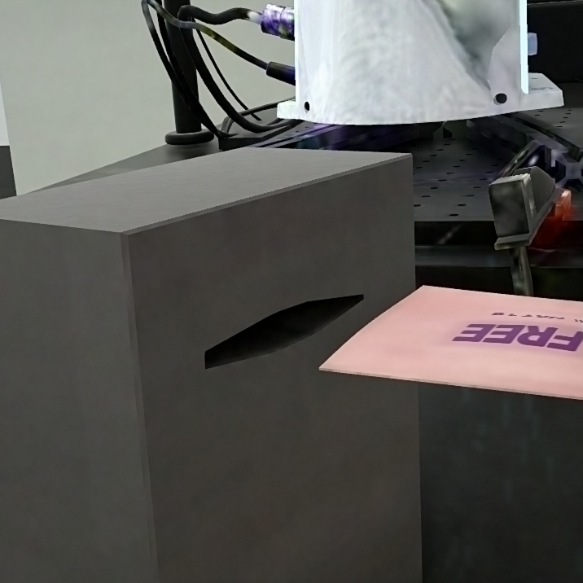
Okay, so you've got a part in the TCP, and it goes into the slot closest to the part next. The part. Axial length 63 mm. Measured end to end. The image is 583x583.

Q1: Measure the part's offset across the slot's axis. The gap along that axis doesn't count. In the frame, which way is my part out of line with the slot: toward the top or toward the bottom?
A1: top

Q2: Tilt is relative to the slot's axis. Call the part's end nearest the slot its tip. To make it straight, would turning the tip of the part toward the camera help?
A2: No

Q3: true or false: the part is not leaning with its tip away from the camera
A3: true

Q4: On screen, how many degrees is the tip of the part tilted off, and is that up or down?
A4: 2°, down

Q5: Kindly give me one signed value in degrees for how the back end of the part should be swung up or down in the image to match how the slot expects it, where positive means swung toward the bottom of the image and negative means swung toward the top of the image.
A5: +2°

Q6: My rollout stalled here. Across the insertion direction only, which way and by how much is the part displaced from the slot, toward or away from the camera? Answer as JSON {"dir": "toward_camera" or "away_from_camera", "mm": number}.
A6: {"dir": "toward_camera", "mm": 14.9}

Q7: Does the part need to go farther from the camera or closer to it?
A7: Farther from the camera, by 14.9 mm.
